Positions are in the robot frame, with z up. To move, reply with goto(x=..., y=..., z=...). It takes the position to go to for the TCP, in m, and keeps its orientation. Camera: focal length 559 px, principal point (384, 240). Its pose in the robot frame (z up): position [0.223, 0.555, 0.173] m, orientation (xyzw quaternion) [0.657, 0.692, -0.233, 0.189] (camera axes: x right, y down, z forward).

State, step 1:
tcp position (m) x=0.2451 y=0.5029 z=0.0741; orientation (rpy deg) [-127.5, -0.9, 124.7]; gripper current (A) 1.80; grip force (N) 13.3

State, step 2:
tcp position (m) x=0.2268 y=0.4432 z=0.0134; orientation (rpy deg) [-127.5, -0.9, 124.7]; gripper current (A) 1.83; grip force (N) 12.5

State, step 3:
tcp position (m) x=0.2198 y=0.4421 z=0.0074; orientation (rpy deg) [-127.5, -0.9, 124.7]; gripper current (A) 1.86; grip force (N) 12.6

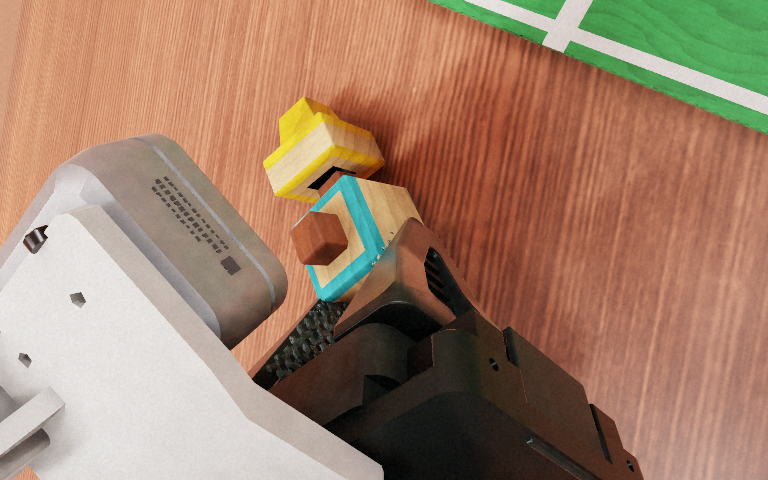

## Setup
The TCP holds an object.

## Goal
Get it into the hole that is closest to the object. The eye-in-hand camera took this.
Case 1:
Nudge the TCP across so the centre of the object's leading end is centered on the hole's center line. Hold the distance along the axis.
goto(x=0.2207, y=0.4406, z=0.0082)
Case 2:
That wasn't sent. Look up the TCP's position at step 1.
x=0.2451 y=0.5029 z=0.0741
